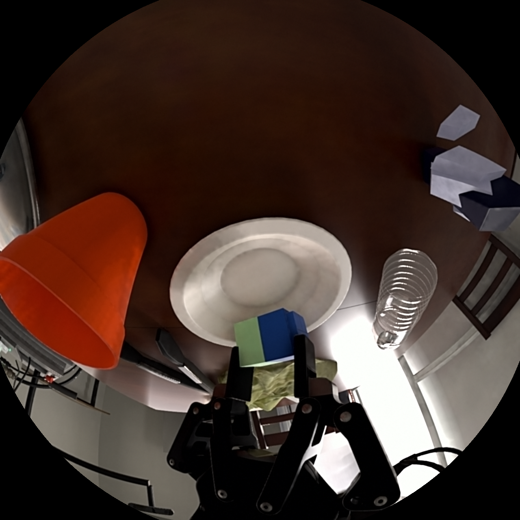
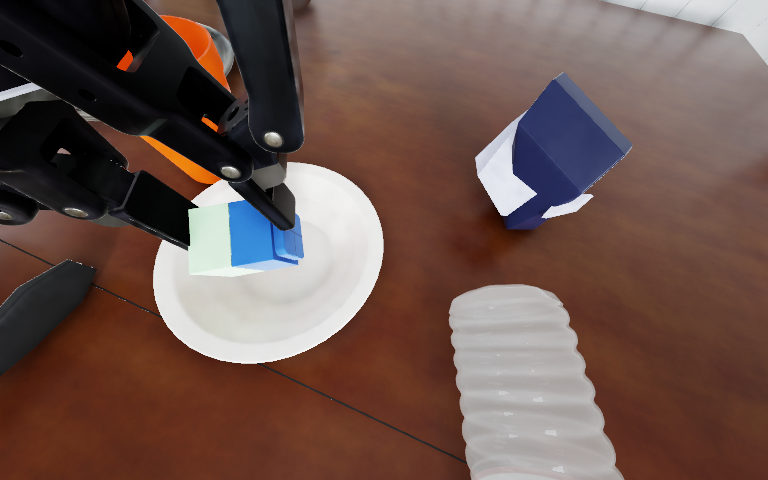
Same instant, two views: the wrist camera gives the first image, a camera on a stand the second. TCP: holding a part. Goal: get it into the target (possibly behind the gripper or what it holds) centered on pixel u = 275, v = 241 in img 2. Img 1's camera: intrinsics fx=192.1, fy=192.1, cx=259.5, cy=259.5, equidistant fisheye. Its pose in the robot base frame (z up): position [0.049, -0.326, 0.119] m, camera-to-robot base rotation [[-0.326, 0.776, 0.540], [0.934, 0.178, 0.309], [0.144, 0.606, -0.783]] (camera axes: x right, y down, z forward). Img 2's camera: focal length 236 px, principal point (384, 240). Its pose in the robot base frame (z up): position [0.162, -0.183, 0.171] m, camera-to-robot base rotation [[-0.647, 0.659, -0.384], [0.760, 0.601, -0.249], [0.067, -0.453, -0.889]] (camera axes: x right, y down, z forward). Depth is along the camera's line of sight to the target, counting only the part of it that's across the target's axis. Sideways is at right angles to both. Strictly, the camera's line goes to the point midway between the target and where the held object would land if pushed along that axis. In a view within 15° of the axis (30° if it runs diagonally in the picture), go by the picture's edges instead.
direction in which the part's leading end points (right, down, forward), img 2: [0.02, 0.19, 0.98]
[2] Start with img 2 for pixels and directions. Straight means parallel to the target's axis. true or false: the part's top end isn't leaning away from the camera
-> true
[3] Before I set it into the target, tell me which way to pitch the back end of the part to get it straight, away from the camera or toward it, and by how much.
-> Away from the camera by 9°
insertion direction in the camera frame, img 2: [-0.07, 0.45, 0.89]
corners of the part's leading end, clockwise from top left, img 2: (230, 225), (293, 214), (298, 265), (233, 276)
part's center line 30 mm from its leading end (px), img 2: (231, 234)
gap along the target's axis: 0.0089 m
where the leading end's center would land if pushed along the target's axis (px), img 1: (265, 311)
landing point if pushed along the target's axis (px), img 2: (269, 251)
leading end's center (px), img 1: (267, 320)
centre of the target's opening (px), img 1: (265, 305)
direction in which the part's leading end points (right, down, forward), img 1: [-0.16, -0.81, 0.57]
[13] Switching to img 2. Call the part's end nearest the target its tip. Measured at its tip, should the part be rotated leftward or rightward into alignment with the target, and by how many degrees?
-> Leftward, 15°
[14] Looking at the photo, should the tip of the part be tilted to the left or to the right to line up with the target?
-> To the left.
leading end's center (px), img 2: (264, 244)
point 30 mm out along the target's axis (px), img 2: (256, 216)
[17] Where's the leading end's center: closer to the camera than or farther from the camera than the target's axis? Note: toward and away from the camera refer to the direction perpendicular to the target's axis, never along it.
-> closer
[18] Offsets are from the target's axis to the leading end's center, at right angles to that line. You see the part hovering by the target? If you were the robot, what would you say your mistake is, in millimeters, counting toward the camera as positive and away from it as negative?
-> +3.0 mm
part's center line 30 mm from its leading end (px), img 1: (275, 360)
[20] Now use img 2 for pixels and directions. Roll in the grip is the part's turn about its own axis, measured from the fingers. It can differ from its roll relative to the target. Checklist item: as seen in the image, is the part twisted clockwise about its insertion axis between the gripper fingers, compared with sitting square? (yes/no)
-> Yes
